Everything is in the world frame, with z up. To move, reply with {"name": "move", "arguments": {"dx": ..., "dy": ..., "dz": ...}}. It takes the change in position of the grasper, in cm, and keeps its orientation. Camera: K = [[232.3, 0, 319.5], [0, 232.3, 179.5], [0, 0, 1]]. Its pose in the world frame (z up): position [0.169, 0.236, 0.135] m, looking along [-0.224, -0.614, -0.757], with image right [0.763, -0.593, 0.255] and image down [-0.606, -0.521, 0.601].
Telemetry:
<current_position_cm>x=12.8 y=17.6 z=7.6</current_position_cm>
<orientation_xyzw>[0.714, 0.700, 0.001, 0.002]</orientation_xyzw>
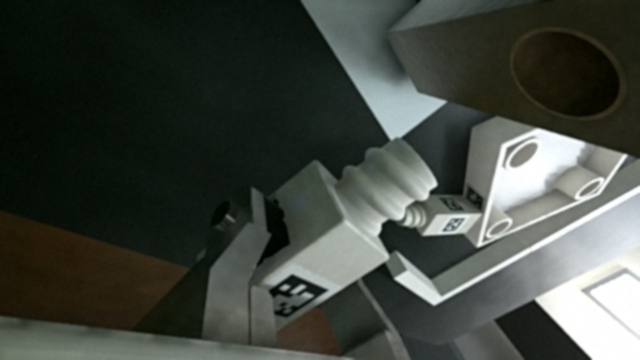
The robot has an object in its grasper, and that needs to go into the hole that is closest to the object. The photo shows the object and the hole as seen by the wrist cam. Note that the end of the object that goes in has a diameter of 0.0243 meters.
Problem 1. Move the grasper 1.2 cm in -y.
{"name": "move", "arguments": {"dx": 0.0, "dy": -1.2, "dz": 0.0}}
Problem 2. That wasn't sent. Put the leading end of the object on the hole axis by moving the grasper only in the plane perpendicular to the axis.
{"name": "move", "arguments": {"dx": 0.0, "dy": -0.1, "dz": 0.5}}
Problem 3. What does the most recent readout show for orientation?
[0.714, 0.700, 0.001, 0.002]
